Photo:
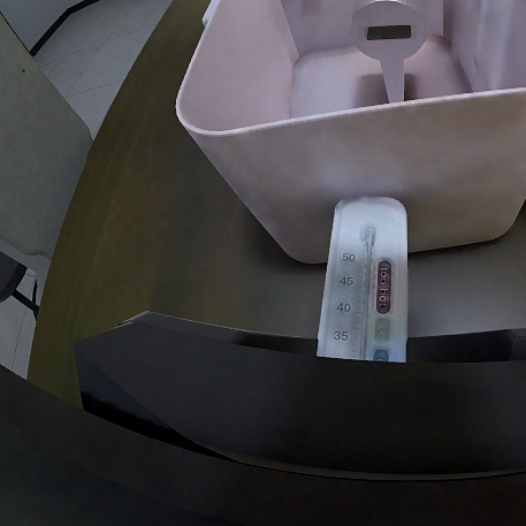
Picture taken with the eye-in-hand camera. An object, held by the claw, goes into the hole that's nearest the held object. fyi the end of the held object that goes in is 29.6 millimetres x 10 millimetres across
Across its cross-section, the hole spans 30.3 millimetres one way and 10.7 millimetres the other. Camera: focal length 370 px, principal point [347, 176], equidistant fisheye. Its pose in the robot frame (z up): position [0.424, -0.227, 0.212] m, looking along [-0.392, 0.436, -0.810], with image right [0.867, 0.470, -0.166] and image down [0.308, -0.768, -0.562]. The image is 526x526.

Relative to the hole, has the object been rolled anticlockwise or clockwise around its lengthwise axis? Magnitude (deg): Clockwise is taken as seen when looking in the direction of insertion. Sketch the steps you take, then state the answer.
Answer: Across its leading end, its midline runs from [345, 200] to [396, 203]
Matched to the hole, that would run from [346, 203] to [396, 201]
So it's rolled about 10° clockwise
Final answer: Clockwise, 10 degrees
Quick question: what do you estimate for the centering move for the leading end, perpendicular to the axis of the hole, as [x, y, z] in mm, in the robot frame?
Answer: [0.8, 0.3, 2.6]
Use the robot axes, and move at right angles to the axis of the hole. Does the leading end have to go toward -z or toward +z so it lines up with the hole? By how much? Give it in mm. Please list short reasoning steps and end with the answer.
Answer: Move to the right ≈ 0.5 mm, along [0.92, 0.36, -0.16]
Move further from the camera ≈ -2.7 mm, along [-0.15, -0.06, -0.99]
z: 0.5 × -0.16 + -2.7 × -0.99 = 2.6 mm
Final answer: +z, 2.6 mm
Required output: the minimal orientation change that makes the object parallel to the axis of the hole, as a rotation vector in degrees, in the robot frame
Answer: [9, 3, -4]
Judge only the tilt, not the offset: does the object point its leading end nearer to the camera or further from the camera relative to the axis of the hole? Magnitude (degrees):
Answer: Further, 10 degrees
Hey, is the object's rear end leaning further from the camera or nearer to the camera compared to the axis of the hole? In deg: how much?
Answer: Nearer, 10 degrees
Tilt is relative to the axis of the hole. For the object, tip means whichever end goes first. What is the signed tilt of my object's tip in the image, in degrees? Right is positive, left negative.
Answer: -2°
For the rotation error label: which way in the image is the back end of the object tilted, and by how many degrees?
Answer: Right, 2°
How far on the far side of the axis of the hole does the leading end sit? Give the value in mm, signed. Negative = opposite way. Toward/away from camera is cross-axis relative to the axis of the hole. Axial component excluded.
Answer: 2.7
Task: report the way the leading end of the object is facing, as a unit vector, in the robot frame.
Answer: [-0.42, 0.89, -0.17]
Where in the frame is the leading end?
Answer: [371, 202]
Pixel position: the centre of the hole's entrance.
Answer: [387, 32]
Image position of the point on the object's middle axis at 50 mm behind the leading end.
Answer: [364, 310]
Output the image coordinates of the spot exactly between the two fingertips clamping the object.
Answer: [360, 358]
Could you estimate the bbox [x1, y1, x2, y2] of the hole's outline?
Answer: [363, 24, 411, 40]
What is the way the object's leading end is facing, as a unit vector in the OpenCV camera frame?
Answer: [0.08, -0.72, 0.69]
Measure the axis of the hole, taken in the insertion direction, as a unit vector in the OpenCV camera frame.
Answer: [0.12, -0.83, 0.55]
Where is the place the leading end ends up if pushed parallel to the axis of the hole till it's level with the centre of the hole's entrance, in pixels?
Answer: [386, 36]
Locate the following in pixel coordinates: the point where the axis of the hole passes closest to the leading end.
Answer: [372, 199]
